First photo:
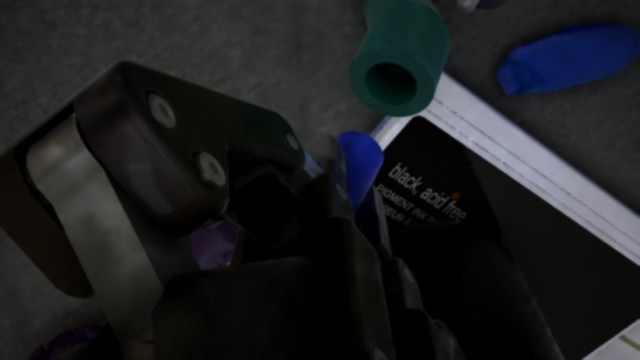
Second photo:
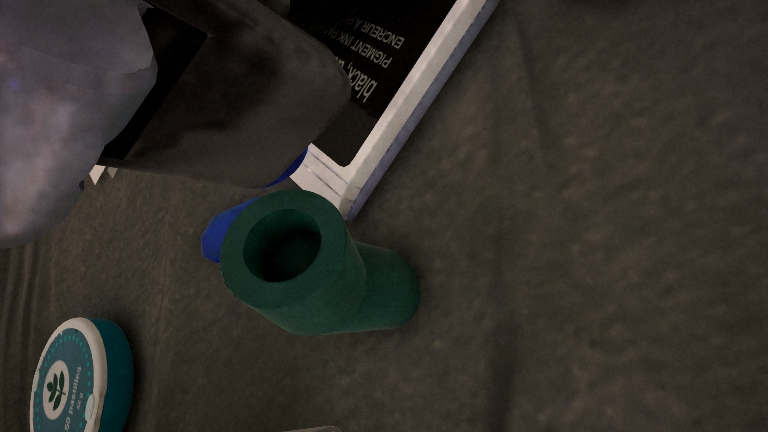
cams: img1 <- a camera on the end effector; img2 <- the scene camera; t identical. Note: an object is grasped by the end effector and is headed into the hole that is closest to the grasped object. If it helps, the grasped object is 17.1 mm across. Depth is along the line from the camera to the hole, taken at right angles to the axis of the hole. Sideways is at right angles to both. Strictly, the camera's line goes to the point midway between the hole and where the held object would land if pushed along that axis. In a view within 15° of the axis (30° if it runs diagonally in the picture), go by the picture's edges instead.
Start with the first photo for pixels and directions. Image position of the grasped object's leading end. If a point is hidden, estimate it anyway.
(358, 151)

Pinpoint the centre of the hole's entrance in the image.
(390, 84)

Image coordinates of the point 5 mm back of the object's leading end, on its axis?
(353, 161)

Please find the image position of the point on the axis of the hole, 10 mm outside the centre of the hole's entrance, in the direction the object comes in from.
(382, 104)

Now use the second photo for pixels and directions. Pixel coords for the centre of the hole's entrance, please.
(281, 243)

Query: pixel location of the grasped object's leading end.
(262, 146)

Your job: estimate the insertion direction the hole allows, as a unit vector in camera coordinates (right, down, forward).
[0.13, 0.48, 0.87]

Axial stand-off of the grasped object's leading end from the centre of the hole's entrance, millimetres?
25.1 mm

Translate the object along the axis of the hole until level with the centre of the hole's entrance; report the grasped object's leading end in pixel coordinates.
(305, 213)

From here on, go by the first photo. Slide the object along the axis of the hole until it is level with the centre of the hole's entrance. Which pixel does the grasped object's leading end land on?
(380, 100)

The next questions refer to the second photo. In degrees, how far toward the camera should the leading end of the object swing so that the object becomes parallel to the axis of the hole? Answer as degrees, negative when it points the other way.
6

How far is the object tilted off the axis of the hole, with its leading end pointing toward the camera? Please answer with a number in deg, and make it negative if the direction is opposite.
-6

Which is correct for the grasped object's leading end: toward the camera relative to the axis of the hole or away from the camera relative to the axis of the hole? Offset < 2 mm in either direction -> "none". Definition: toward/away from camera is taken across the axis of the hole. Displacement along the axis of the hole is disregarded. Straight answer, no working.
away

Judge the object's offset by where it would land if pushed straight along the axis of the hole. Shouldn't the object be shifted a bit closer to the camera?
Yes

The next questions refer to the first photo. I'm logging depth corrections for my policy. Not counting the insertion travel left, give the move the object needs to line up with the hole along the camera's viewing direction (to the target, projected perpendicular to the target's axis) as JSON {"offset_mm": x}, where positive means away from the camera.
{"offset_mm": -8.7}

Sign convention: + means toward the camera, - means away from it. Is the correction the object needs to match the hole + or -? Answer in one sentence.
The correction is +.
